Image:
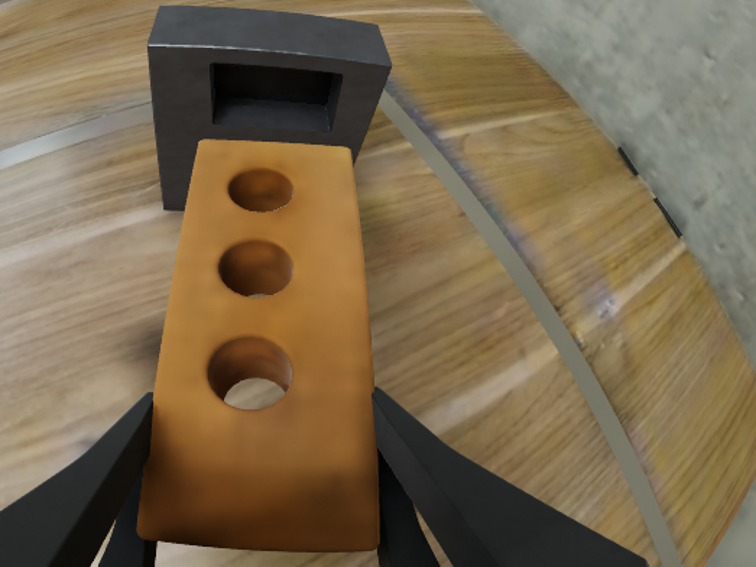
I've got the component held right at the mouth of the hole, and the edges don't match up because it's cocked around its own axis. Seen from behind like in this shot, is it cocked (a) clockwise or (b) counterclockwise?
b
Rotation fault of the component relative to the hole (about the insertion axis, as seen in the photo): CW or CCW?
CCW
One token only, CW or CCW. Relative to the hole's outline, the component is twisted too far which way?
CCW
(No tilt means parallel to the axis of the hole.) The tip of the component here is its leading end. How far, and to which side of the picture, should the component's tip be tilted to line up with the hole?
3° to the left
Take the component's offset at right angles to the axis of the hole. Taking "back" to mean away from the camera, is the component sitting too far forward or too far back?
too far forward
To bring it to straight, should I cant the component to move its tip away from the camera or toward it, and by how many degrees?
Tip toward the camera, 5°
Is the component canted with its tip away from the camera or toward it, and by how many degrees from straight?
Tip away from the camera, 5°
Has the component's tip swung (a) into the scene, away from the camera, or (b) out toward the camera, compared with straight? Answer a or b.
a
